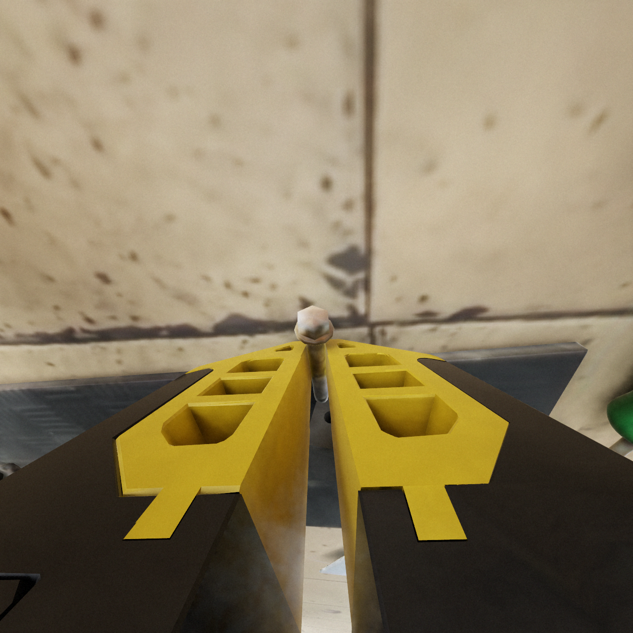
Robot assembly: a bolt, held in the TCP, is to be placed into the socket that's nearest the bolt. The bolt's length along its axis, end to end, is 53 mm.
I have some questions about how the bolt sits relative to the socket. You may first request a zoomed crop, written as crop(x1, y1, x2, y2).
crop(260, 310, 390, 440)
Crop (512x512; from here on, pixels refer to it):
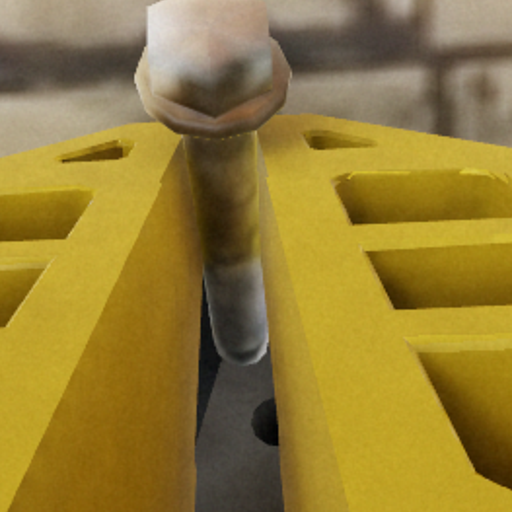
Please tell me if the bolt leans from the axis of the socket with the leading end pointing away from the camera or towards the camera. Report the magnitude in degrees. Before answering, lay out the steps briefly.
If it were straight, the bolt would be seen about 39° from end-on
It's seen about 23° from end-on
Its tail end leans 39 - 23 = 16° towards the camera, so its leading end points away from the camera
Answer: away, 16°
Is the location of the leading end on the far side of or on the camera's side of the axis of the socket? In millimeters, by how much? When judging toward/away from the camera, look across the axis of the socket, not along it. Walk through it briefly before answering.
Leading end at (241, 340), socket at (279, 421)
Gap along the axis ≈ 11.7 mm
Pushed straight in, it lands at (256, 404)
Its miss has a component of 22.2 px away from the camera
Scale that way ≈ 7.46 px/mm
Offset = 22.2 / 7.46 = 3.0 mm
Answer: far side, 3.0 mm
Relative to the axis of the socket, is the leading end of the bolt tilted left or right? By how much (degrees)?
left, 3°
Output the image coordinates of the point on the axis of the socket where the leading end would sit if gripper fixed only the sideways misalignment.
(265, 356)
